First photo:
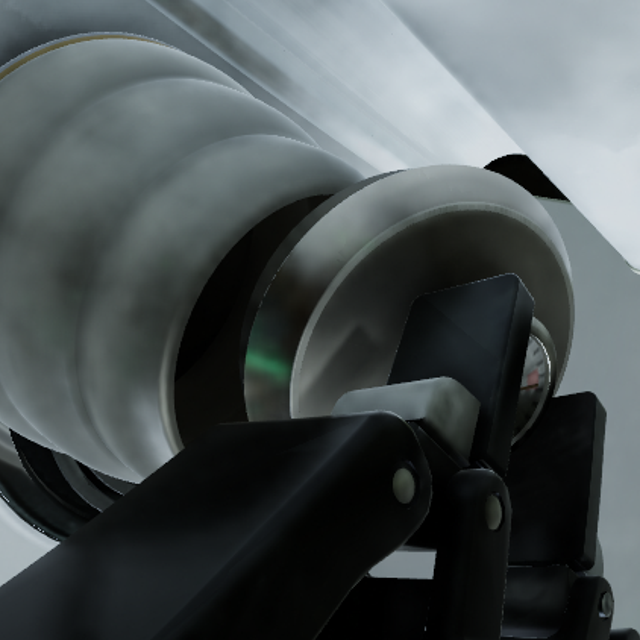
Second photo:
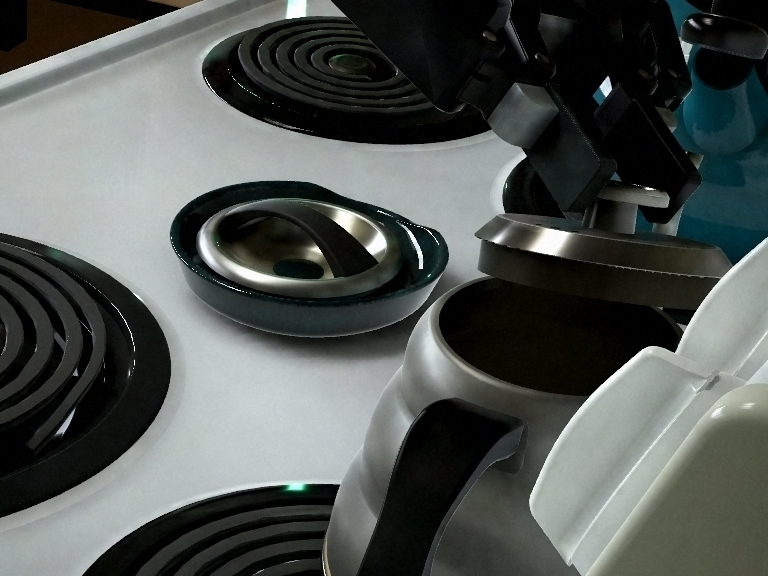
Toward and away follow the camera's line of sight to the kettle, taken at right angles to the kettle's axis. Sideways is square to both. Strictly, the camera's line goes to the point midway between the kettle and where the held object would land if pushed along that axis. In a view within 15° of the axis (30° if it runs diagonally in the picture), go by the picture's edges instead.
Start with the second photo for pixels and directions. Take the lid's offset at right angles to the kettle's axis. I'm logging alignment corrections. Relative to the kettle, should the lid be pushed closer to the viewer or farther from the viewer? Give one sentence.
It should be pushed farther from the viewer.
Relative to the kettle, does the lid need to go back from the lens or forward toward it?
Back from the lens, 6.7 mm.
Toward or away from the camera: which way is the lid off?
Toward the camera
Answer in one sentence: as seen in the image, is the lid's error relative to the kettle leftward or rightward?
Its error is rightward.
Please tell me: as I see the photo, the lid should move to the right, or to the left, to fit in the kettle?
To the left
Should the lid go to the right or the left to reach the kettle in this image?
The left
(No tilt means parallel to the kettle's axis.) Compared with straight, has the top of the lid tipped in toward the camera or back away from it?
It has tipped 21.9 degrees back away from the camera.
